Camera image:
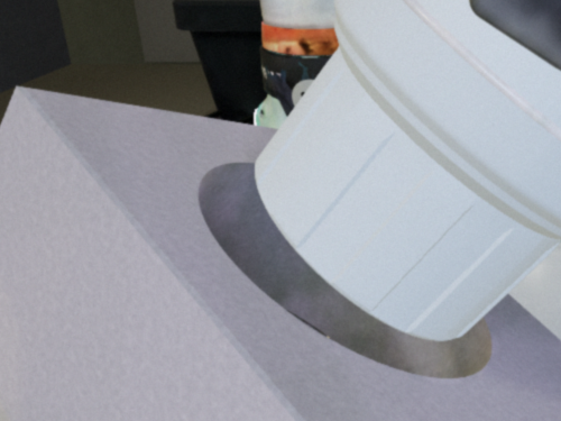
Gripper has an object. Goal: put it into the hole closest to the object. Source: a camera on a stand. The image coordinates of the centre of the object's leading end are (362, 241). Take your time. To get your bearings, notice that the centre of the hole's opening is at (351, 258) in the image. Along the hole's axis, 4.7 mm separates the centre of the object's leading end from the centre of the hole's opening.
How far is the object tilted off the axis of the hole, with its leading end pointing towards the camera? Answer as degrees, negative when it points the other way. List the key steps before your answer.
If it were straight, the object would be seen about 69° from end-on
It's seen about 69° from end-on
Its rear end leans 69 - 69 = 0°
Answer: 0
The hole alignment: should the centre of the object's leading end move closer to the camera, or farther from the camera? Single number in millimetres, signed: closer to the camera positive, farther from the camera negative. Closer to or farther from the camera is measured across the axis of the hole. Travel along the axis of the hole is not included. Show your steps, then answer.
Leading end at (362, 241), hole at (351, 258)
Gap along the axis ≈ 4.7 mm
Pushed straight in, it lands at (351, 258)
Its miss has a component of 0.6 px farther from the camera
Scale that way ≈ 1.75 px/mm
Offset = 0.6 / 1.75 = 0.3 mm
Answer: +0.3
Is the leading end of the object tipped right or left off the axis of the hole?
Left
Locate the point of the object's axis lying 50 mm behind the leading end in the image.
(522, 59)
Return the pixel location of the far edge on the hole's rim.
(380, 214)
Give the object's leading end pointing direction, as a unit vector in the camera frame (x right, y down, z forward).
[-0.60, 0.70, 0.37]
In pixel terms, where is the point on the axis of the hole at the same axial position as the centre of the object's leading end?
(362, 242)
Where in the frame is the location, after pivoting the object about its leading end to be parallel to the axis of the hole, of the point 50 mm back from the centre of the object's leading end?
(494, 38)
